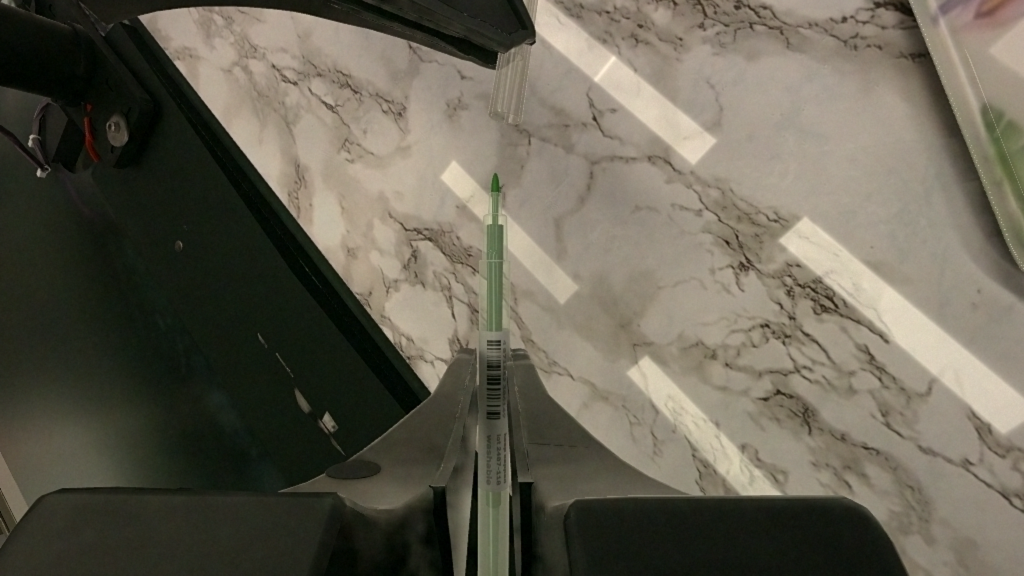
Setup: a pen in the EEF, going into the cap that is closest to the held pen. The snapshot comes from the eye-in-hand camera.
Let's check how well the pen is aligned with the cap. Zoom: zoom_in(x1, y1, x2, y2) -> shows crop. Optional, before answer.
zoom_in(430, 90, 600, 260)
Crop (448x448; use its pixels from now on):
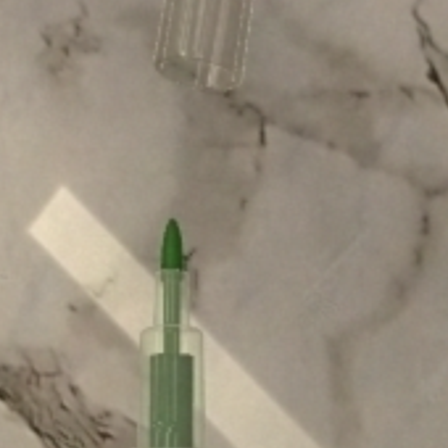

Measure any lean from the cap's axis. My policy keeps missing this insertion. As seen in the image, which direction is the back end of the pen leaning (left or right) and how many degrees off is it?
Right, 8 degrees

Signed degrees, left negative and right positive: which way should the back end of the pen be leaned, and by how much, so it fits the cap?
-8°

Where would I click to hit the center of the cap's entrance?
(197, 74)

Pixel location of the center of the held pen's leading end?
(172, 217)

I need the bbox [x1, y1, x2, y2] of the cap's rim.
[161, 59, 233, 87]

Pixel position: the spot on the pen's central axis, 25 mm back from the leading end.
(171, 433)

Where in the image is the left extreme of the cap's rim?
(161, 67)

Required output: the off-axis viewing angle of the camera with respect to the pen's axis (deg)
79°

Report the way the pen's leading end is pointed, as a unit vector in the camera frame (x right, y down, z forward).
[0.01, -1.00, -0.05]

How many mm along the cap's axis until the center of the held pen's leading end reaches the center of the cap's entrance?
16.7 mm

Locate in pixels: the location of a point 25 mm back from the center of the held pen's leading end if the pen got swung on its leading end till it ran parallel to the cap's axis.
(140, 430)
